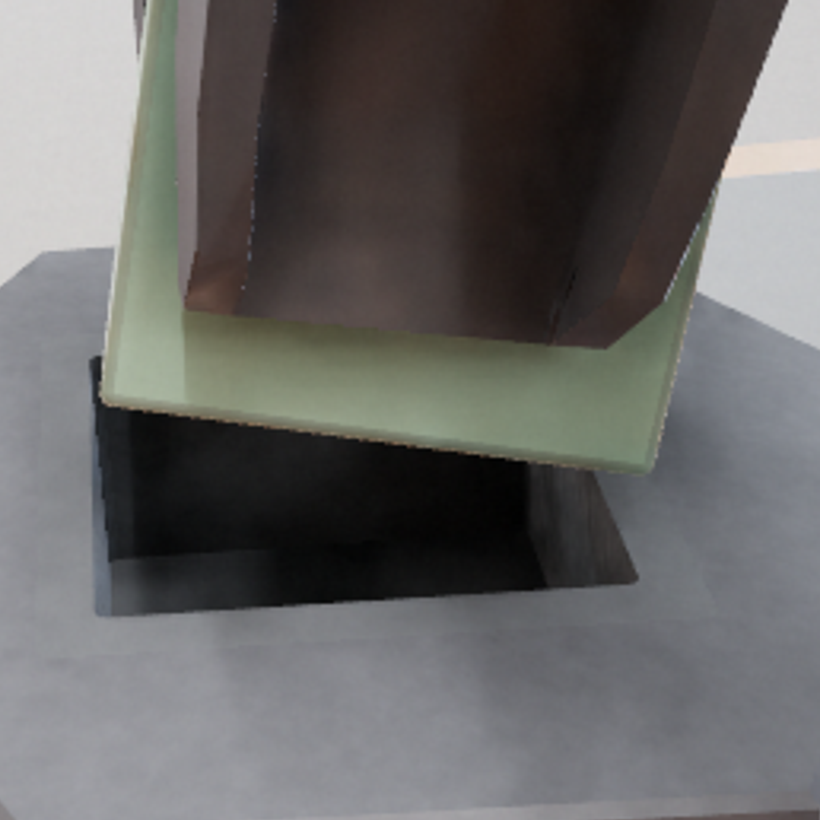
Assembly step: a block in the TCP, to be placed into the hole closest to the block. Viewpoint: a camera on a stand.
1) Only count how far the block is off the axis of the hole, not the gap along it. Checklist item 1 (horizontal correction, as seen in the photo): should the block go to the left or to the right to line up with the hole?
Left
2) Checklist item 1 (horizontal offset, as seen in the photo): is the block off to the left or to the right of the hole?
Right
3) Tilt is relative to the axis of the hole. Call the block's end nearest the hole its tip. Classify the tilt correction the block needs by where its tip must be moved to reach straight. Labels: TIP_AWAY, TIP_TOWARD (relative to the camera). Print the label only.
TIP_AWAY
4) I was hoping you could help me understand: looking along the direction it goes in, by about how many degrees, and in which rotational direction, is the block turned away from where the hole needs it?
3° clockwise
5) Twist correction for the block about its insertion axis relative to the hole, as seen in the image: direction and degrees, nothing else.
counterclockwise 3°
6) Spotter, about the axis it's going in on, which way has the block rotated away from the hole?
Clockwise
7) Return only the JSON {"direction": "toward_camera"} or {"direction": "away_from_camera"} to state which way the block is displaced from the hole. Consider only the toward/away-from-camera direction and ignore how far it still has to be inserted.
{"direction": "toward_camera"}
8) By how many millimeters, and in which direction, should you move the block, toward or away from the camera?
2.0 mm away from the camera
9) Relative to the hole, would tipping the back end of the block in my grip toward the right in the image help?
No
